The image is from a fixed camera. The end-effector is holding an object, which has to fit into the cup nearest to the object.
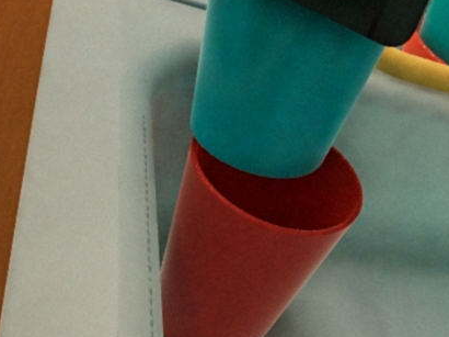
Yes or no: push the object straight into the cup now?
No. Tilt the object's top 5° to the right and 3° toward the viewer, pivoting on its lower end. Shift the object 7.6 mm to the right and 2.4 mm toward the viewer. Then slide it straight in.
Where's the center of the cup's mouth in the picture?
(282, 167)
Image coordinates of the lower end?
(259, 136)
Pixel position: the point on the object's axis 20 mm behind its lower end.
(285, 61)
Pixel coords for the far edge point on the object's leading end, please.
(274, 108)
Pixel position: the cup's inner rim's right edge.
(358, 201)
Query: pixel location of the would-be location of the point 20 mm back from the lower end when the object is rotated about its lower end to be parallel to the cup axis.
(291, 65)
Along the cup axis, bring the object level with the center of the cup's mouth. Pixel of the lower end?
(254, 148)
